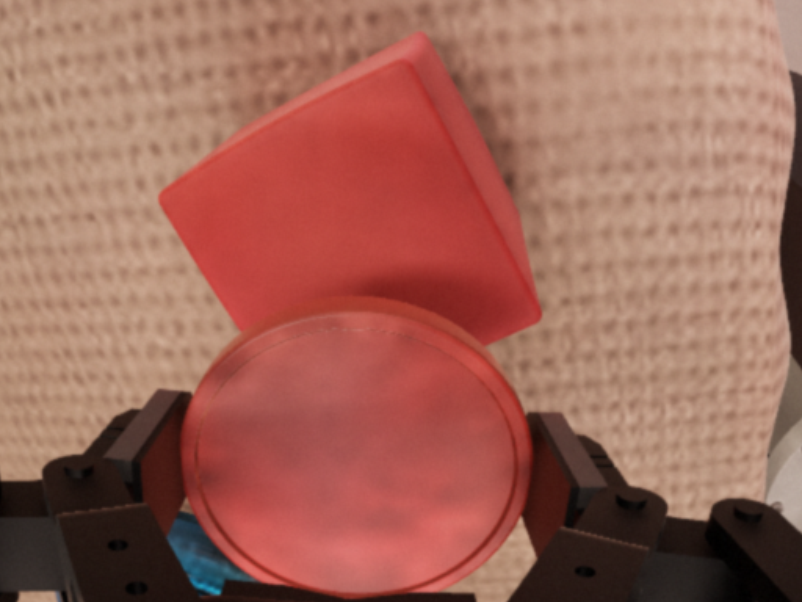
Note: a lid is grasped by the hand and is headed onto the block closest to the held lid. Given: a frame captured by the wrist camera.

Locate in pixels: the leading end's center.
(356, 456)

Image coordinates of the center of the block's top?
(345, 259)

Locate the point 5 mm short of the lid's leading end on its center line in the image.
(355, 469)

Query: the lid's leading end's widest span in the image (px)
339 px

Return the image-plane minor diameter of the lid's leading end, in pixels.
286 px

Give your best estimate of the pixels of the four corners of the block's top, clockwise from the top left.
(148, 195), (403, 51), (546, 322), (301, 423)

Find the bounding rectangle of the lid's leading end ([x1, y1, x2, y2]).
[188, 296, 526, 583]

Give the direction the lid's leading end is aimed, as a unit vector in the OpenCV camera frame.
[-0.01, -0.24, 0.97]

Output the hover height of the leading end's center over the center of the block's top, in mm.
39 mm

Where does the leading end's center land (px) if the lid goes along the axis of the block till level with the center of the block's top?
(377, 360)

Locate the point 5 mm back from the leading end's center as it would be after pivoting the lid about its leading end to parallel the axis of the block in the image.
(353, 471)

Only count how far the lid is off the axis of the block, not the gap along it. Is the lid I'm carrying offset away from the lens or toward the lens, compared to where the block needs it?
It's offset away from the lens.

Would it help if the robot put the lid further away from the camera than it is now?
No

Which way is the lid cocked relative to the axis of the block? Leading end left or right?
Left

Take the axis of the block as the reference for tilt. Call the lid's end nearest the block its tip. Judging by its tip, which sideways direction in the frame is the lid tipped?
Left

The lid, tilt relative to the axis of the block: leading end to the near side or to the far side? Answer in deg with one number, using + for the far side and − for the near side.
9

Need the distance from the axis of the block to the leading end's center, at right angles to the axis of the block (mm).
28 mm
